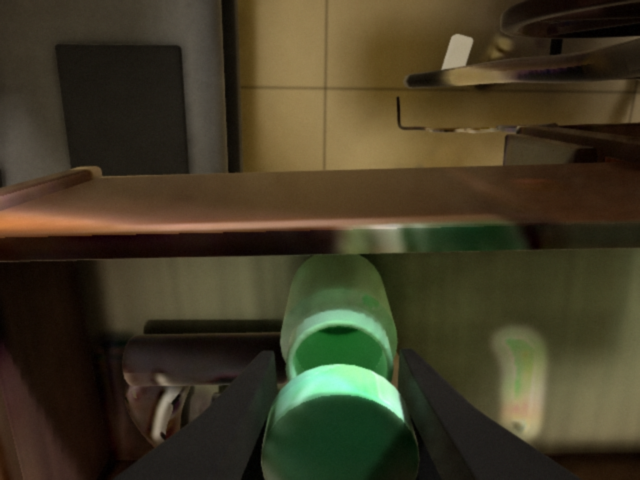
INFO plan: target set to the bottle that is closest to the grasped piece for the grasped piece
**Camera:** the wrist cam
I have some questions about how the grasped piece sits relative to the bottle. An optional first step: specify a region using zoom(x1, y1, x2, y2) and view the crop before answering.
zoom(190, 210, 460, 480)
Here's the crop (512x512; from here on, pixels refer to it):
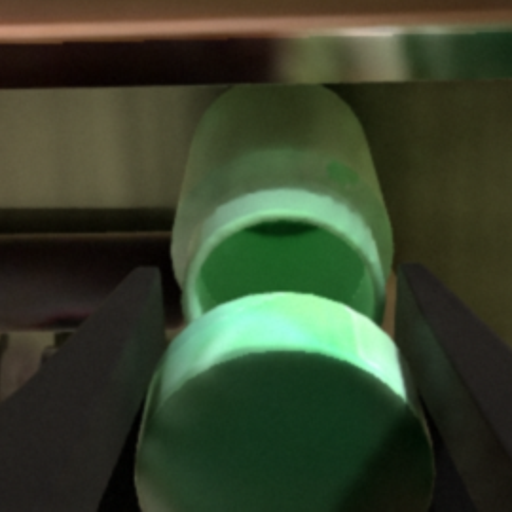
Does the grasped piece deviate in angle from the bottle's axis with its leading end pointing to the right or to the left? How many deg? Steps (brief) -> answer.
Leading end at [281, 410]
10 mm back along its center line: [284, 474]
If it were straight, that would be at [283, 476]
The difference has a component of 1.1 px to the right
At about 10.15 px/mm, that's 1.1 / 10.15 = 0.1 mm
Its tail end leans asin(0.1 / 10) = 1° that way, so its leading end points to the left
=> left, 1°
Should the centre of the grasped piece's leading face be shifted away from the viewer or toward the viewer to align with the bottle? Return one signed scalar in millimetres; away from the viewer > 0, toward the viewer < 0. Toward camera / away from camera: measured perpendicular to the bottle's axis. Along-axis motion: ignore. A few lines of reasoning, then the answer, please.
Leading end at [281, 410], bottle at [283, 304]
Gap along the axis ≈ 12.8 mm
Pushed straight on, it lands at [280, 342]
Its miss has a component of 37.2 px away from the viewer
Scale that way ≈ 7.23 px/mm
Offset = 37.2 / 7.23 = 5.1 mm
=> -5.1
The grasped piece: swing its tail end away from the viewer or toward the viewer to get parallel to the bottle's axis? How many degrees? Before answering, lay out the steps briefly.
Leading end at [281, 410]
10 mm back along its center line: [284, 474]
If it were straight, that would be at [283, 476]
The difference has a component of 1.1 px toward the viewer
At about 8.44 px/mm, that's 1.1 / 8.44 = 0.1 mm
Its tail end leans asin(0.1 / 10) = 1° that way, so its leading end points away from the viewer
=> away, 1°
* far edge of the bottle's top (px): [285, 393]
